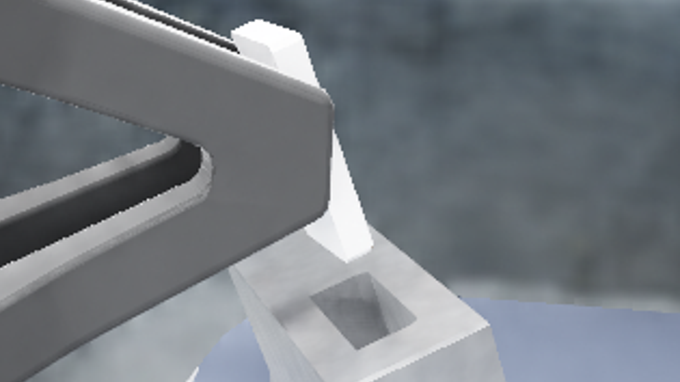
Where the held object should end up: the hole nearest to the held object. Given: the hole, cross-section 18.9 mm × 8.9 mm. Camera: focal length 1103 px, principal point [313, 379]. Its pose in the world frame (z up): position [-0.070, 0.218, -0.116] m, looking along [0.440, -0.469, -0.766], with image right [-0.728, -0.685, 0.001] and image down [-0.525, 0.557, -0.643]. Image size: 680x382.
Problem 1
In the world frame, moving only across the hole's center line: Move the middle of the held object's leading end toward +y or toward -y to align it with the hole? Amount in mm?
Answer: 1.3 mm +y

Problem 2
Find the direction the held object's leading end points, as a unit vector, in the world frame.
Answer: [-0.43, -0.02, -0.90]

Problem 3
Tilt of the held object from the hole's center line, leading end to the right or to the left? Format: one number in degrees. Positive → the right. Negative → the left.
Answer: 0.9

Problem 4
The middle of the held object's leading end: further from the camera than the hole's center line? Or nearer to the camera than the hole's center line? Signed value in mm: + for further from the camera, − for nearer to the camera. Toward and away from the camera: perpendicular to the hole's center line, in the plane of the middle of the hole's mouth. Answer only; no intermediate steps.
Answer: 1.8

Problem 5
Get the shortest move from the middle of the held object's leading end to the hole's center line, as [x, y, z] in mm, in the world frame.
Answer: [-1.2, 1.3, 0.6]

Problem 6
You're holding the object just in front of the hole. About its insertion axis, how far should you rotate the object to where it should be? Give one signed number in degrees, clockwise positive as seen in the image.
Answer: +4.2°
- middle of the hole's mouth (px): [361, 308]
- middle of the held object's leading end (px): [340, 241]
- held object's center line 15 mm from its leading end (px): [301, 134]
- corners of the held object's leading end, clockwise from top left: [306, 233], [332, 220], [377, 250], [349, 264]
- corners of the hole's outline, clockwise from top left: [308, 296], [366, 270], [420, 320], [356, 350]
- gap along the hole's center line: 9.1 mm
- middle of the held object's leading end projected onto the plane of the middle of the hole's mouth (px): [361, 301]
